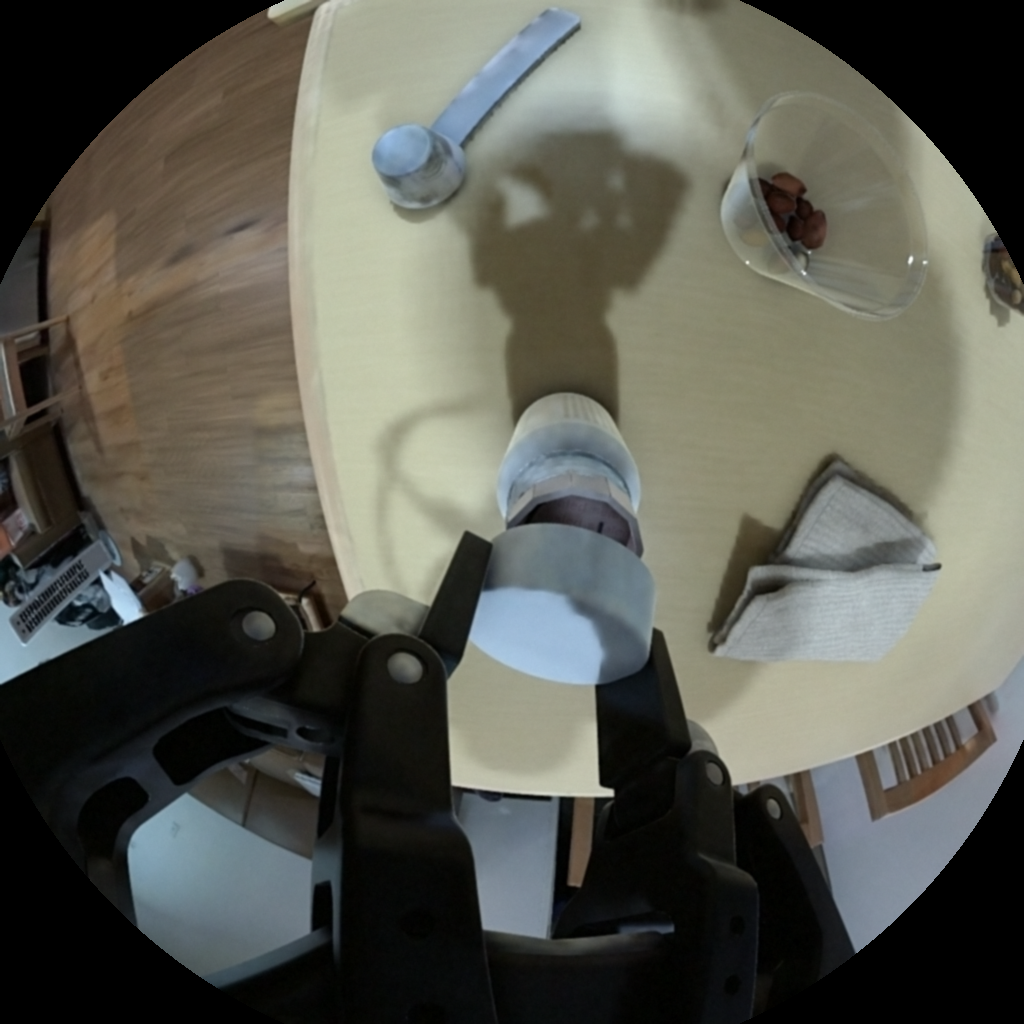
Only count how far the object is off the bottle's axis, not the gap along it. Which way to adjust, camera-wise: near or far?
Near.
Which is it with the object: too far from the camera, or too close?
Too far from the camera, 2 mm.
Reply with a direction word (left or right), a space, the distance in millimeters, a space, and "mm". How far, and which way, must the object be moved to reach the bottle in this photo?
right 2 mm
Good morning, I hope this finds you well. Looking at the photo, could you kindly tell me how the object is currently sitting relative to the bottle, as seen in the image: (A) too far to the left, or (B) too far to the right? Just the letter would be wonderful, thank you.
A
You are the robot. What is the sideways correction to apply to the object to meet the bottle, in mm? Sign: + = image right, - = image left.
+2 mm
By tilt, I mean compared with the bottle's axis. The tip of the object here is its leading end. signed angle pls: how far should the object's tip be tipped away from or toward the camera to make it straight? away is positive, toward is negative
+16.0°
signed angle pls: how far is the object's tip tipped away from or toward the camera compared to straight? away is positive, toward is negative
-16.0°
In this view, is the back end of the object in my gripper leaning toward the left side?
Yes
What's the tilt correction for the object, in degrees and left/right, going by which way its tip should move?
12.8° left
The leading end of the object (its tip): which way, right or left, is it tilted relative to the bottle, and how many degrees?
Right, 12.8°
